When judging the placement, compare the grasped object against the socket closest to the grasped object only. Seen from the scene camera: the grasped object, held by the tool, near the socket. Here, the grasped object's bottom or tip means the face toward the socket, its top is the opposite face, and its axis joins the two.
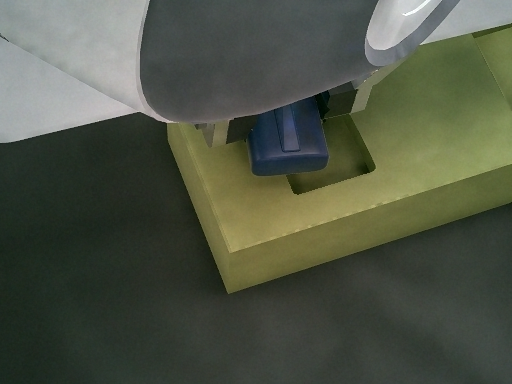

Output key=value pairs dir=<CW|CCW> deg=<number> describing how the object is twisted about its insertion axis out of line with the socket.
dir=CW deg=11
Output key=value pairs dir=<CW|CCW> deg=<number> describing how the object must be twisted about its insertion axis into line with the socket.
dir=CCW deg=11
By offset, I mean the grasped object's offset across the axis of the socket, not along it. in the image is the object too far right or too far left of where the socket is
too far left
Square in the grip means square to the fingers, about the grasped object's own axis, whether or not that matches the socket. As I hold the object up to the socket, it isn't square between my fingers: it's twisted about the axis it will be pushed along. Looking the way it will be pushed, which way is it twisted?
Clockwise
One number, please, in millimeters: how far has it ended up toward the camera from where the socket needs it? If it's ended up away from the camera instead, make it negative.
+3 mm
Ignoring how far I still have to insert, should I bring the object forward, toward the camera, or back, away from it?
I should bring it back.
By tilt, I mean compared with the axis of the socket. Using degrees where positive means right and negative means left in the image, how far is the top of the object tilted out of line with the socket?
5°
